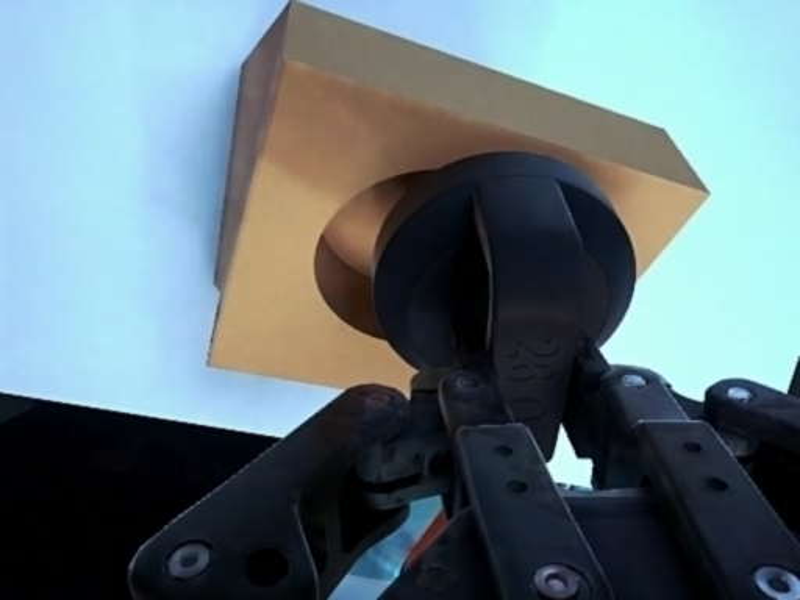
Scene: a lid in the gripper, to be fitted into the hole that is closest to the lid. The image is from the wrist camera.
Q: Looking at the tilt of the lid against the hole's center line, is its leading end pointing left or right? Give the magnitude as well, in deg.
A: 1° right
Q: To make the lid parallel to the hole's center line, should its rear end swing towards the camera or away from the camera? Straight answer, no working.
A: away
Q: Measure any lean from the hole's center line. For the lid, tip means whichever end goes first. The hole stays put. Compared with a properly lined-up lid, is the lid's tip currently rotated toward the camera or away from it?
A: The tip is rotated 8° away from the camera.
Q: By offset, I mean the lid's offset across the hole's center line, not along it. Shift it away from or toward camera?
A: Away
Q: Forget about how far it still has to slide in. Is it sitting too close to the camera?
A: Yes
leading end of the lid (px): (495, 266)
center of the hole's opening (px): (430, 268)
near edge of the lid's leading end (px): (477, 153)
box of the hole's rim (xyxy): [313, 169, 545, 344]
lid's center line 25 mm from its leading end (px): (508, 317)
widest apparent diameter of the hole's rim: 233 px
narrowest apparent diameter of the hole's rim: 173 px
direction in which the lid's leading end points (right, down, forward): [-0.02, -0.60, 0.80]
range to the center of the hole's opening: 20.8 cm
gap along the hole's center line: 12.2 mm
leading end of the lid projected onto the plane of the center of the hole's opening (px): (489, 241)
